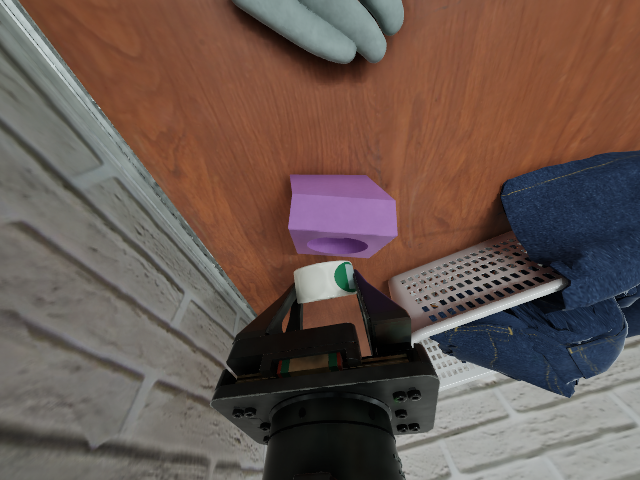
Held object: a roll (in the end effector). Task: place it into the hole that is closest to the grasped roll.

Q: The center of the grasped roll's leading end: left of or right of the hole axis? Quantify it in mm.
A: Left, 12.3 mm
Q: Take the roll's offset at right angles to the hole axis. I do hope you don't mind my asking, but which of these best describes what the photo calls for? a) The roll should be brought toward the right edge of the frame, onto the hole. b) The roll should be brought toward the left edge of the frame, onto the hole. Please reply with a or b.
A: a
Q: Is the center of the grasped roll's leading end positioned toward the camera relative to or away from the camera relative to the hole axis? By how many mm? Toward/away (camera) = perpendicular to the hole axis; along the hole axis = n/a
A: Can't tell exactly from this view: somewhere between 2.0 mm toward and 12.0 mm away. A closer look or another angle would help.
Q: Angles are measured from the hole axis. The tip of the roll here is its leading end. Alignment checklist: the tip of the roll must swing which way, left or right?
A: right
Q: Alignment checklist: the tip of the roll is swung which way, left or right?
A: left
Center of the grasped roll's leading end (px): (322, 267)
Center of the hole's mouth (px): (336, 246)
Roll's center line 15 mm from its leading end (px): (325, 283)
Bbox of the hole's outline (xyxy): [306, 237, 368, 253]
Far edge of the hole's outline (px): (335, 253)
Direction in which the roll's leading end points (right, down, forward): [-0.16, -0.94, 0.29]
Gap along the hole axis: 18.5 mm
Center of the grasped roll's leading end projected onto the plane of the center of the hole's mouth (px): (323, 248)
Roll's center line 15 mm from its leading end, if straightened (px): (321, 283)
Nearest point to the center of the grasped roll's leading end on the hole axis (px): (336, 266)
